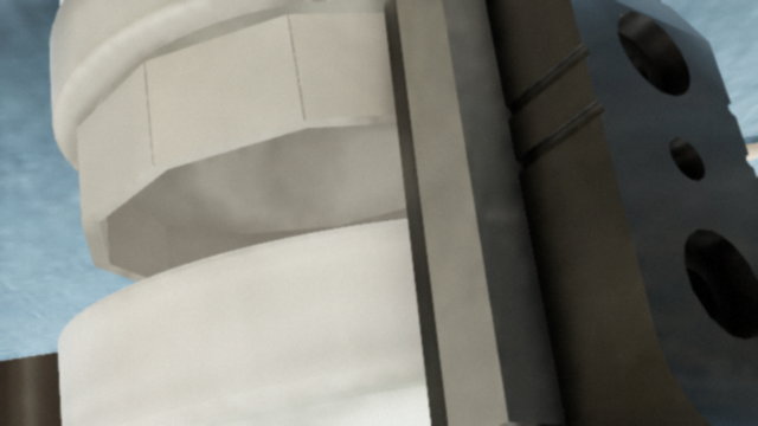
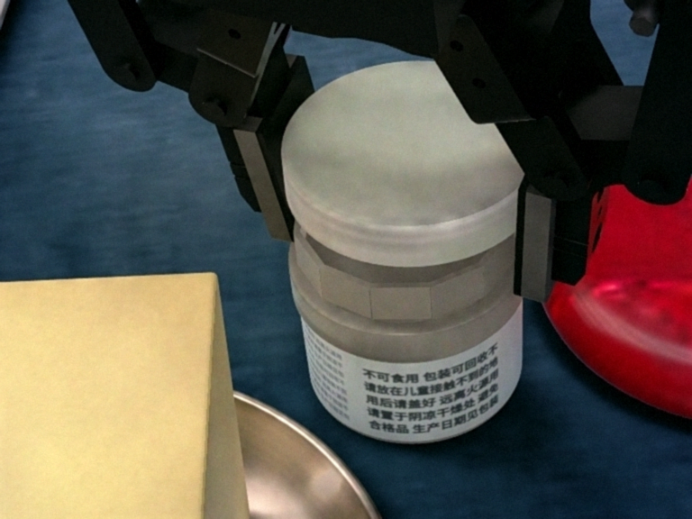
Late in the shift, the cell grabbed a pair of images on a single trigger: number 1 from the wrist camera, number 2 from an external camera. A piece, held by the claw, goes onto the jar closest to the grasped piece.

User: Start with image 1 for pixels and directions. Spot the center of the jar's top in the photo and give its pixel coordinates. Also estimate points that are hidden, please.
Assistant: (331, 226)

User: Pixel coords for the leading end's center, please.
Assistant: (347, 310)

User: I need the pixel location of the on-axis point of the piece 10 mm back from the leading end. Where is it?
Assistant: (365, 414)

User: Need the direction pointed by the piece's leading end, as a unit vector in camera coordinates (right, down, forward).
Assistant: [-0.18, -0.93, 0.32]

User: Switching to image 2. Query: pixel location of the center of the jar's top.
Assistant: (404, 211)

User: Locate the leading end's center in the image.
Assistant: (413, 179)

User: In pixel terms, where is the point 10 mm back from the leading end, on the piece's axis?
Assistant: (411, 141)

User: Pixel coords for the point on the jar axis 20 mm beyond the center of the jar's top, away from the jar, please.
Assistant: (398, 136)

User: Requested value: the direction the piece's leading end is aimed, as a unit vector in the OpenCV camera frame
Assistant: [0.06, 0.73, 0.68]

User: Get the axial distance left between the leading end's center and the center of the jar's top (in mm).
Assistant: 8 mm

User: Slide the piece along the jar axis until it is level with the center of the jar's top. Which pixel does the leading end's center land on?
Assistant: (415, 208)

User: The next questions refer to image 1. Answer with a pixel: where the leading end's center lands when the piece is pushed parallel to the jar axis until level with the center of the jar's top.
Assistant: (334, 234)

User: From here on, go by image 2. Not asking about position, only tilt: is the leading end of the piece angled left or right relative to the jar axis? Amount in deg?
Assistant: left, 1°

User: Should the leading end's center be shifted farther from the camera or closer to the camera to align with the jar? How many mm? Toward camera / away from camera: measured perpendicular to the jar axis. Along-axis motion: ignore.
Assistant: closer, 1 mm

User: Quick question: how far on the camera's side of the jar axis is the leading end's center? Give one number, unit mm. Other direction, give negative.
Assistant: -1

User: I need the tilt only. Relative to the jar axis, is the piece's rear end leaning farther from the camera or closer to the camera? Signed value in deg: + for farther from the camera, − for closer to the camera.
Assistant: 0
